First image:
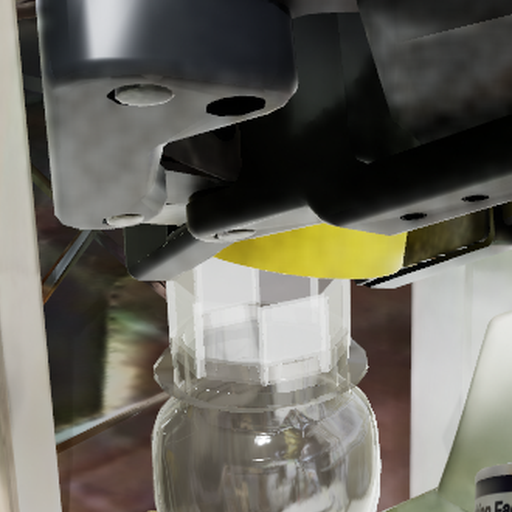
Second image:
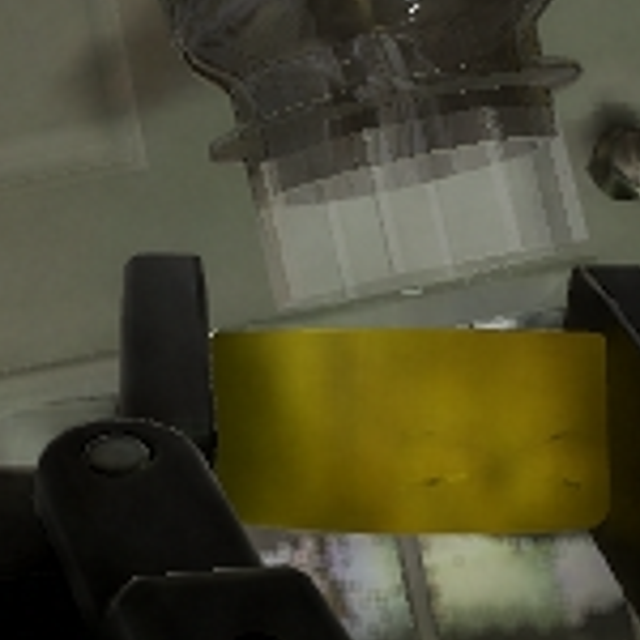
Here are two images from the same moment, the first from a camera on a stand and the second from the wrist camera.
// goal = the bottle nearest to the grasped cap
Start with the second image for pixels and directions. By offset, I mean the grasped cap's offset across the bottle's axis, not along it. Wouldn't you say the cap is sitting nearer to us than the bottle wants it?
Yes
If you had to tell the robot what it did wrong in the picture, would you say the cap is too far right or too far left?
I'd say it's too far left.
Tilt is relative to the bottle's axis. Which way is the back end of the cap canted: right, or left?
It's canted left.
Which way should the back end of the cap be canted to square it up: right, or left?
It should be canted right.
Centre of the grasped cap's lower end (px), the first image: (291,250)
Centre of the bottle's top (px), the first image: (257,275)
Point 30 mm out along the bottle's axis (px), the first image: (251,90)
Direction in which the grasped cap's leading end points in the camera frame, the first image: [-0.12, 0.96, 0.25]
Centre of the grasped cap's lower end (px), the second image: (404,334)
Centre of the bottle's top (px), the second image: (428,277)
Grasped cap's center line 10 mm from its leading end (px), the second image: (406,449)
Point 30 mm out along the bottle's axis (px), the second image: (501,608)
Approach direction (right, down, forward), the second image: [-0.19, -0.97, 0.15]
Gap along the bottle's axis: 4.8 mm
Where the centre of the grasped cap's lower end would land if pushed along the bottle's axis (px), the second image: (393,281)
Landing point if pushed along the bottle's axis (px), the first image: (292,279)
